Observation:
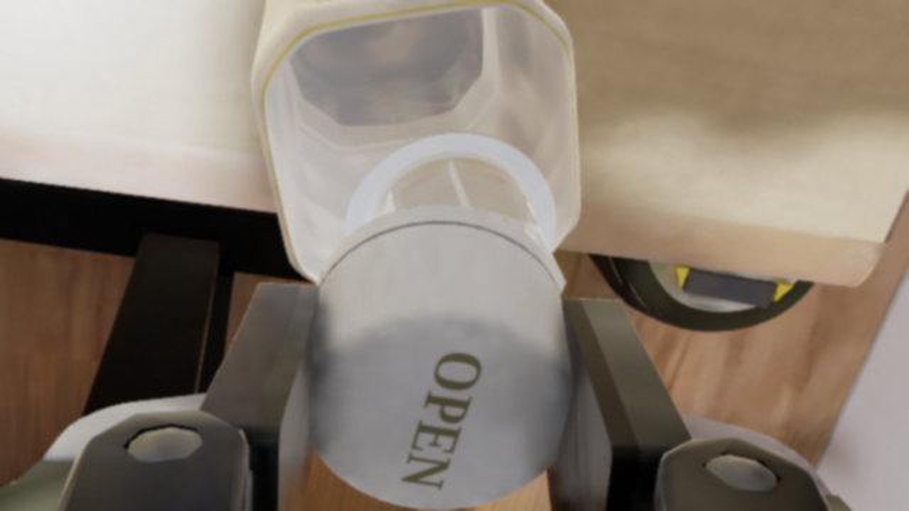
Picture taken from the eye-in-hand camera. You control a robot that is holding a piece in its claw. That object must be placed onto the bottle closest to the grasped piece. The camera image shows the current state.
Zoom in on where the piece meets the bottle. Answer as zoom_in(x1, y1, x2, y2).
zoom_in(190, 11, 690, 511)
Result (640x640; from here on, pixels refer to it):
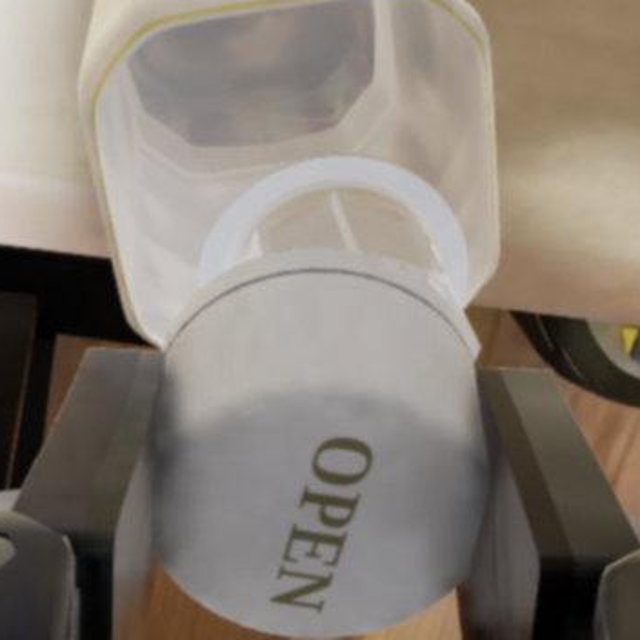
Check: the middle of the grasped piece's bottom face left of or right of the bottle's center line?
left
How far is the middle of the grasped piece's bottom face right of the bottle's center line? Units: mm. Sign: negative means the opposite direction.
-4.9
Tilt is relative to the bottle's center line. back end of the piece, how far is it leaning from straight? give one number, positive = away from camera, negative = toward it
+4°
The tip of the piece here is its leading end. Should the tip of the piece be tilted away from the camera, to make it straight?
Yes
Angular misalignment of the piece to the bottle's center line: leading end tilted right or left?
right
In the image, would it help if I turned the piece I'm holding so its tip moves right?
No
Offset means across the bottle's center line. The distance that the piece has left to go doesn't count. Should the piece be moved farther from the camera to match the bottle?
Yes
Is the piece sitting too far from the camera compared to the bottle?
No
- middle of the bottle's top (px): (361, 361)
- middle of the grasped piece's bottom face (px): (317, 380)
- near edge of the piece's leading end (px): (274, 248)
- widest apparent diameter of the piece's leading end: 314 px
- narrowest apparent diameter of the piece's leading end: 251 px
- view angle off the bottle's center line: 31 deg
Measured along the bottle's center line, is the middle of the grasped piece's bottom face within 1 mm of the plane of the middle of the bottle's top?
no
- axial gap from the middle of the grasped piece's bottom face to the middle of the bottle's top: 7.7 mm
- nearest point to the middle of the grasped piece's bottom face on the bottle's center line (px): (373, 398)
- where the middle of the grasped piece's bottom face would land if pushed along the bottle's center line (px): (307, 344)
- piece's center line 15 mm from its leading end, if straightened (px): (338, 465)
